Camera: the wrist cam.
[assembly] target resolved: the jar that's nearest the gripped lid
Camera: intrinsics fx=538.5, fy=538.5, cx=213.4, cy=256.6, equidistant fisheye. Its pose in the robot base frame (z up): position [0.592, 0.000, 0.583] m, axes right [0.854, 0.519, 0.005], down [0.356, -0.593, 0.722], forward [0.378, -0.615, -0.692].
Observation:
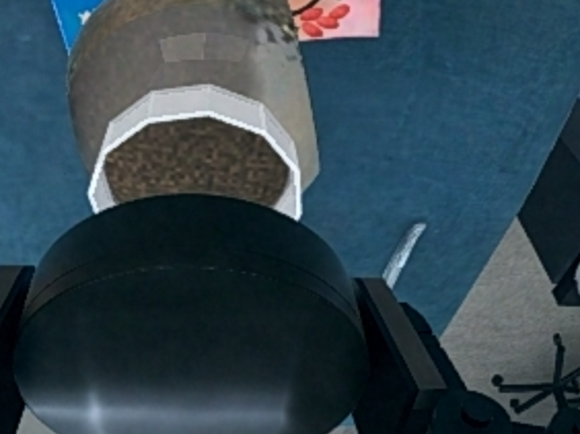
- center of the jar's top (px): (195, 204)
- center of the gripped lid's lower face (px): (191, 325)
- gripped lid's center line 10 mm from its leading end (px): (190, 366)
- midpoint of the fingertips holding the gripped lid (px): (191, 313)
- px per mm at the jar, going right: 3.7
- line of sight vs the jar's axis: 41°
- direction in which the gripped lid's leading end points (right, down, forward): [-0.02, -0.67, 0.74]
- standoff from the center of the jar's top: 46 mm
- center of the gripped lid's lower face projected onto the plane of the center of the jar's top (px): (195, 181)
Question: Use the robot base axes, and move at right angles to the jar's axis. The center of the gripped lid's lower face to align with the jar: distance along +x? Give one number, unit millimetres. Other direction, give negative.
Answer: 4
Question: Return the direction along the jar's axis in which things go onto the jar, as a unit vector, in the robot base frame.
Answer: [0.00, 0.00, -1.00]
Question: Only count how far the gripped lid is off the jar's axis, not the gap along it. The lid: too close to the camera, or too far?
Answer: Too close
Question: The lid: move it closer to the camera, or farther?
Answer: Farther
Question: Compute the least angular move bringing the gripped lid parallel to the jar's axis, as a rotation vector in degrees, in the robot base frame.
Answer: [4, 1, 0]
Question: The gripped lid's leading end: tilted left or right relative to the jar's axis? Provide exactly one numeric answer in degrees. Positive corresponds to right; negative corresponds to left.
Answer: -1
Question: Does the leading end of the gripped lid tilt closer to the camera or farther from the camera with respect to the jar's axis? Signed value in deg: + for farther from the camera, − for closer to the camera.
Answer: 4
